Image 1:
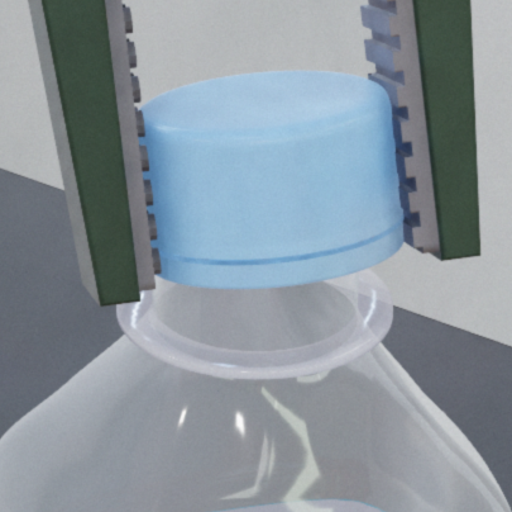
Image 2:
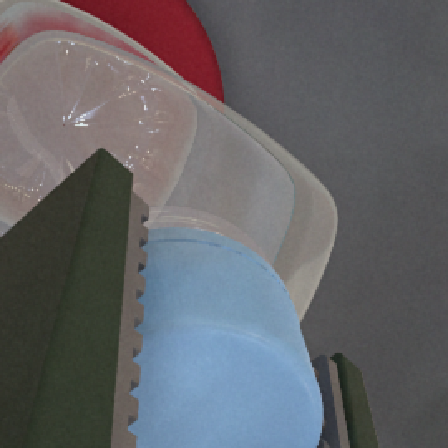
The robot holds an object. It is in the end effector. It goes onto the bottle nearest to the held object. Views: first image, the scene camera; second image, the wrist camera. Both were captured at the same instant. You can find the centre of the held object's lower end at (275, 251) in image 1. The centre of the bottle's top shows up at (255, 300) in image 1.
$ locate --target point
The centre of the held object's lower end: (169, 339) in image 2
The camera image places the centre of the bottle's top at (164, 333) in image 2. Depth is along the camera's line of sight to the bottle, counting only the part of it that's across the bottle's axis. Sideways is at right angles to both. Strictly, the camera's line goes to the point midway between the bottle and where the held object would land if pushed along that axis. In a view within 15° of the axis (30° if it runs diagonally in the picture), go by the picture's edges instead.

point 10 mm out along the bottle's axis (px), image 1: (256, 227)
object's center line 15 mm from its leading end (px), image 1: (263, 131)
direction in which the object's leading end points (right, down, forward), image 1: [0.07, 0.96, 0.28]
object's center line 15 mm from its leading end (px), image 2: (181, 418)
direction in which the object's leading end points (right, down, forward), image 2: [-0.15, -0.61, 0.78]
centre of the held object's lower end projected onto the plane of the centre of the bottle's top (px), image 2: (158, 317)
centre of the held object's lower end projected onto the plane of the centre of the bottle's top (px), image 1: (274, 304)
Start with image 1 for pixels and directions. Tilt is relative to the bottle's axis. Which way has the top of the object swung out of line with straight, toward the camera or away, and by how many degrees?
Away from the camera, 12°
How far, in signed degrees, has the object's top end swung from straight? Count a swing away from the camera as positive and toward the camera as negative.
+12°
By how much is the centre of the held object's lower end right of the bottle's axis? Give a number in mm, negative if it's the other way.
2.3
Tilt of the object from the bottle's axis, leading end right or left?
right
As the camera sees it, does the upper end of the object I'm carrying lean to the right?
No
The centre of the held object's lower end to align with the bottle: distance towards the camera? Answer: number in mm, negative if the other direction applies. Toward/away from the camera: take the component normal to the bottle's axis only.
-0.8
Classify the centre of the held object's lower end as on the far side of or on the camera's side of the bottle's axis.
camera's side
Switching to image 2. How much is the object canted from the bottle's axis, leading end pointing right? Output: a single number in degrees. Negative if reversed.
10
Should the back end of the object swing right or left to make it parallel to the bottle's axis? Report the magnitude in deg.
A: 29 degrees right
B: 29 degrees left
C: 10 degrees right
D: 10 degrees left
C
